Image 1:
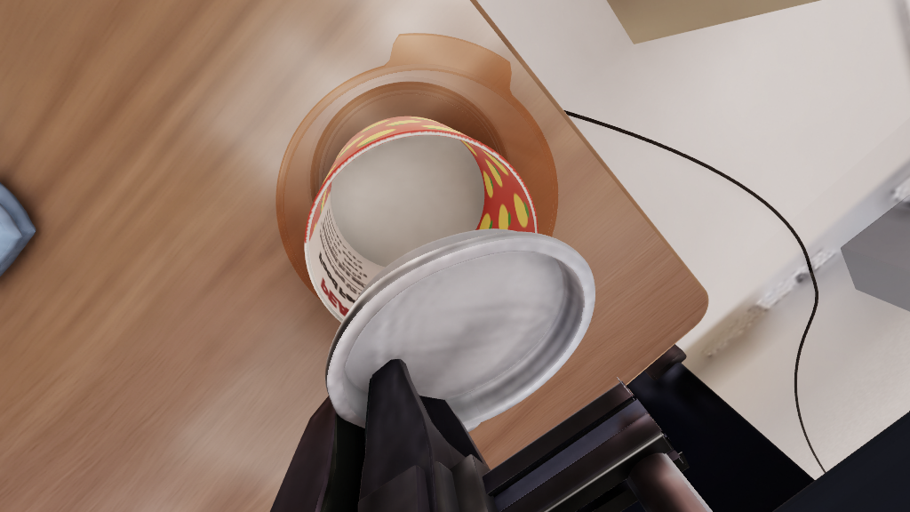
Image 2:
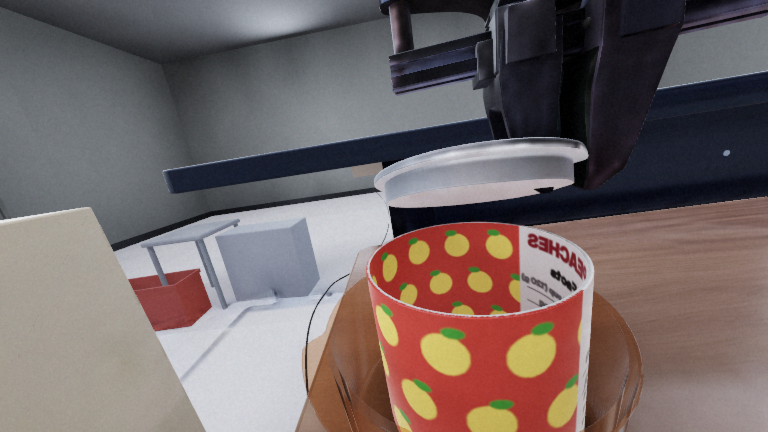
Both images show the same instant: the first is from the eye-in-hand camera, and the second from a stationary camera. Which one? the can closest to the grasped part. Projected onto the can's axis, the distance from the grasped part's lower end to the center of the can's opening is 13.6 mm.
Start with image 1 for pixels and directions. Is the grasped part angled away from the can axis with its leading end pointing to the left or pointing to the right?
Left
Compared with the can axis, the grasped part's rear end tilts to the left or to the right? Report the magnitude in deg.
Right, 6°
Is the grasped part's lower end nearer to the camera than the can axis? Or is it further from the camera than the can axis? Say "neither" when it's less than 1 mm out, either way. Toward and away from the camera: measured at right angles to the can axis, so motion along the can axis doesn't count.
Further
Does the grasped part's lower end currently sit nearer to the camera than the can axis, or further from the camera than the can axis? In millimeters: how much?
Further, 15.9 mm
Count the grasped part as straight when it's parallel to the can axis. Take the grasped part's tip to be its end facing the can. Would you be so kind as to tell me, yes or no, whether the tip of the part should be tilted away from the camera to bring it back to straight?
Yes
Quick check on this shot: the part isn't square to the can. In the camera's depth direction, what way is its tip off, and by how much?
Toward the camera, 18°
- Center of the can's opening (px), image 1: [428, 252]
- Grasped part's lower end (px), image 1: [459, 326]
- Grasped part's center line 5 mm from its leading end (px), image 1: [467, 341]
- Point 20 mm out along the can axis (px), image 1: [440, 287]
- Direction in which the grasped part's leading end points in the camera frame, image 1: [-0.36, -0.59, 0.72]
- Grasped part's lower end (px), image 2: [469, 198]
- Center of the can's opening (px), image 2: [464, 252]
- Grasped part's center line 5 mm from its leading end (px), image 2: [468, 184]
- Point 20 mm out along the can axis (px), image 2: [459, 189]
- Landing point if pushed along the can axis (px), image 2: [471, 234]
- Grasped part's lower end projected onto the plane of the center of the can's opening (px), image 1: [449, 299]
